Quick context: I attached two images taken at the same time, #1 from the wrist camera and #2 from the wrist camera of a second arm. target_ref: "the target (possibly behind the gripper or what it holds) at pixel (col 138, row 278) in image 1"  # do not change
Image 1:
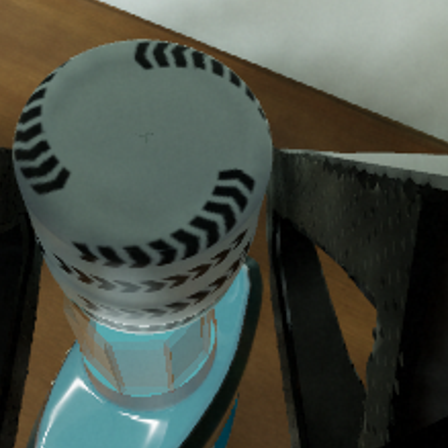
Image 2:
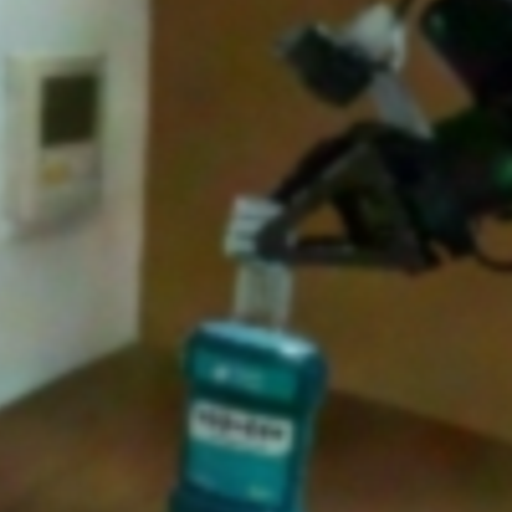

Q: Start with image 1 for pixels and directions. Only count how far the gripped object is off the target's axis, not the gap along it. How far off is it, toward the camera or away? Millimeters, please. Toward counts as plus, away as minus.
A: -5.2 mm
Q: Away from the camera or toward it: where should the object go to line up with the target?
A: Toward it
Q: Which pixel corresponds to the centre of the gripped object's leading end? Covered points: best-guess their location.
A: [147, 239]
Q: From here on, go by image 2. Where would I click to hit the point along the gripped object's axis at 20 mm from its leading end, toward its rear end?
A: [264, 227]
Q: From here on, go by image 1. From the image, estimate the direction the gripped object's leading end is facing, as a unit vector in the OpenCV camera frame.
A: [-0.08, 0.45, 0.89]
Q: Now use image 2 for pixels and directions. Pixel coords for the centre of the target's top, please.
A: [265, 270]
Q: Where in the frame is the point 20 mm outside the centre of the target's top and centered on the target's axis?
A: [269, 234]
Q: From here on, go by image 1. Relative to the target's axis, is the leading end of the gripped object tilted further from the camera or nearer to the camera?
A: Further
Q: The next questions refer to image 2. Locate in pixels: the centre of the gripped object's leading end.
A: [255, 262]
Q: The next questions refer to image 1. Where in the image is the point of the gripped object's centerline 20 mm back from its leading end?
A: [146, 187]
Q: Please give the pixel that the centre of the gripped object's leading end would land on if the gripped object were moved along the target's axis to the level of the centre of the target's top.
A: [149, 249]
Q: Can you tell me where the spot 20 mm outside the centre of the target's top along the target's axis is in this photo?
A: [127, 215]
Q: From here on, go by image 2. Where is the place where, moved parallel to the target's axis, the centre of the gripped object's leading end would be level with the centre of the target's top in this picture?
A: [254, 268]
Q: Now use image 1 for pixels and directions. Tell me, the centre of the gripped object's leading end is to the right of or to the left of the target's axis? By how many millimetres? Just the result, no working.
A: Right, 2.5 mm
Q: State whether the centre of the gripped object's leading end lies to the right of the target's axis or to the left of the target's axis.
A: Right
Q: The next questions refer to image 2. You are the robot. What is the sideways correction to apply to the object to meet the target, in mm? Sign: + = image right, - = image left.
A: +5.8 mm
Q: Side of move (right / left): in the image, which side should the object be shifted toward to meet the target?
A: Right
